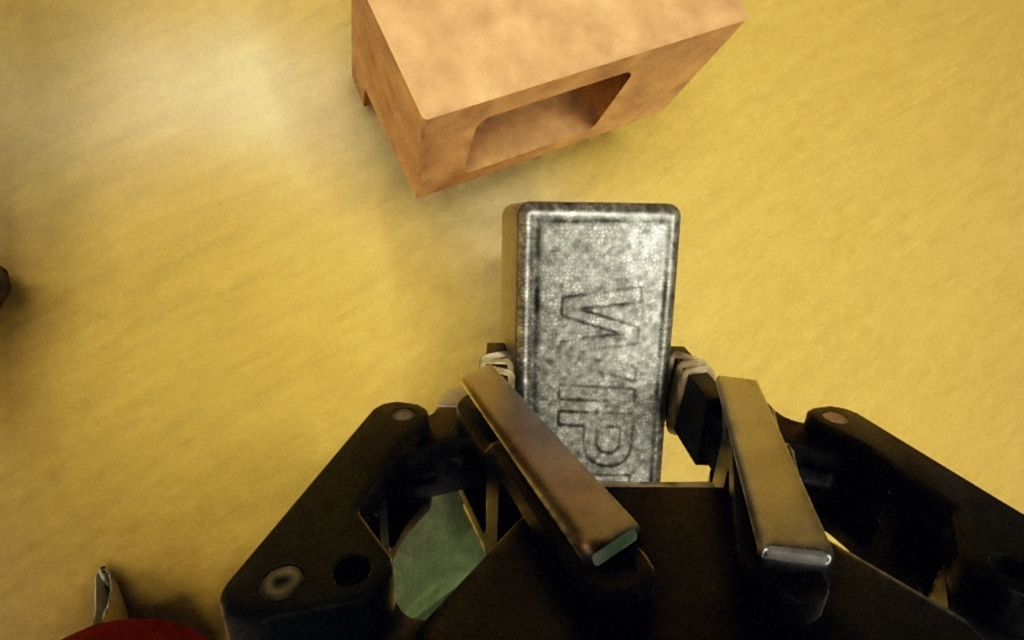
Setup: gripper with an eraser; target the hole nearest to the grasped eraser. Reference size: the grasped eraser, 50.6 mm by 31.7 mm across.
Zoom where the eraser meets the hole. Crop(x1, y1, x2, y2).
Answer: crop(320, 0, 900, 580)
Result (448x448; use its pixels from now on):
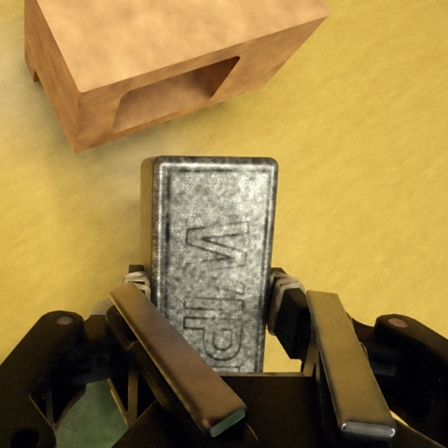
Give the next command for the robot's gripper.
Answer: Swing the eraser's tail end 28 degrees to the right and 9 degrees toward the viewer, pivoting on its leading end. Turn it 6 degrees clockwise, as seen from its tail end. Shift the eraser 1.7 mm to the left. Then push it straight in.
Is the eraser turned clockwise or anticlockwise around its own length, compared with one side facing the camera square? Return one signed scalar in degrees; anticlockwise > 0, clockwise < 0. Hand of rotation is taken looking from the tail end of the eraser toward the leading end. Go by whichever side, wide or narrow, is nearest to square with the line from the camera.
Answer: -20
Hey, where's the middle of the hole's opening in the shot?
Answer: (172, 96)
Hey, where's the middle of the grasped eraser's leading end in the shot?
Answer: (206, 156)
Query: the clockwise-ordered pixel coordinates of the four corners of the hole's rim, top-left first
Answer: (121, 92), (244, 53), (210, 99), (109, 135)
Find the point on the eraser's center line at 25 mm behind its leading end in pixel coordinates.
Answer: (204, 217)
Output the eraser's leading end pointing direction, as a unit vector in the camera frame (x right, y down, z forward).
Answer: [0.01, -0.98, -0.20]
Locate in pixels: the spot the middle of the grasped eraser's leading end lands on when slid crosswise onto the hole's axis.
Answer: (202, 158)
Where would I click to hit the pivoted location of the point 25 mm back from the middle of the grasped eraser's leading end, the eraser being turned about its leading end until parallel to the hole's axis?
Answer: (233, 212)
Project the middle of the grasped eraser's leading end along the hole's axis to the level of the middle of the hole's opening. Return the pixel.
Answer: (176, 95)
